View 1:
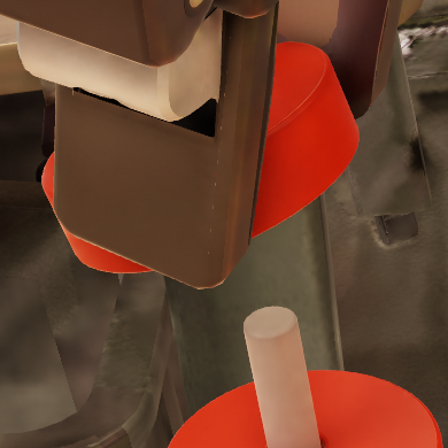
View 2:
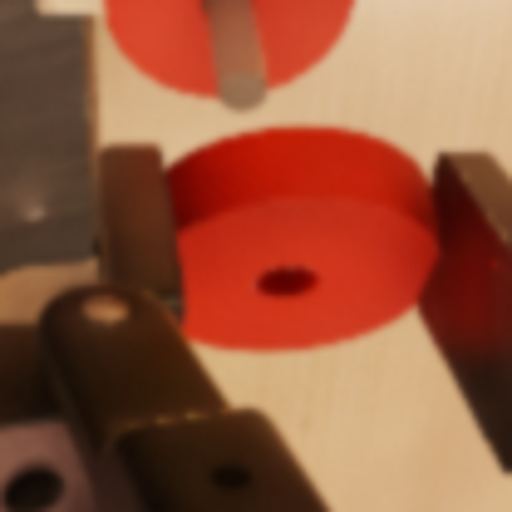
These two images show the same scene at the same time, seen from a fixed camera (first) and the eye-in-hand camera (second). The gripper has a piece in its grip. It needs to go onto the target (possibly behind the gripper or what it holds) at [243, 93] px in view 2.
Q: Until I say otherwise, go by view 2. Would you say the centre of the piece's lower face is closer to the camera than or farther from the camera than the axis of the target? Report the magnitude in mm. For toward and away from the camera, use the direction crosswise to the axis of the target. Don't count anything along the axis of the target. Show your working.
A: View 2: leading end at (283, 212), target at (243, 93)
View 1: leading end at (214, 190), target at (269, 319)
Let g be the gap along the axis, d the offset away from view 2's camera, and s the offset to the right in view 2
s ≈ 2.3 mm
In view 2 it looks 15.2 mm out along the axis: 0.63 g + 0.78 d - 0.01 s = 15.2
In view 1 it looks -3.4 mm across the axis (right is positive): -0.95 d - 0.3 s = -3.4
Solving: g = 20.6 mm, d = 2.9 mm
So: Farther, 2.9 mm

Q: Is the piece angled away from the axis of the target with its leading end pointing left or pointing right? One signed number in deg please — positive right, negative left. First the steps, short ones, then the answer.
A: Leading end at (283, 212)
10 mm back along its center line: (290, 282)
If it were straight, that would be at (293, 270)
The difference has a component of 4.5 px left
At about 8.42 px/mm, that's 4.5 / 8.42 = 0.5 mm
Its back end leans asin(0.5 / 10) = 3° that way, so its leading end points right
So: 3

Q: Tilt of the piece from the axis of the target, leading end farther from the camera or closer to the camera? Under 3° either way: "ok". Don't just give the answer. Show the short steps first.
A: If it were straight, the piece would be seen about 44° from end-on
It's seen about 58° from end-on
Its back end leans 58 - 44 = 14° farther from the camera, so its leading end points closer to the camera
So: Closer
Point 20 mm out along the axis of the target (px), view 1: (242, 183)
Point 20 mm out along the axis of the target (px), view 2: (261, 195)
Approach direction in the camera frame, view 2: [-0.04, -0.63, 0.78]
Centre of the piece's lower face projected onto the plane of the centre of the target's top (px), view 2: (263, 106)
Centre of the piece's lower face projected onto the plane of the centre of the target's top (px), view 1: (243, 330)
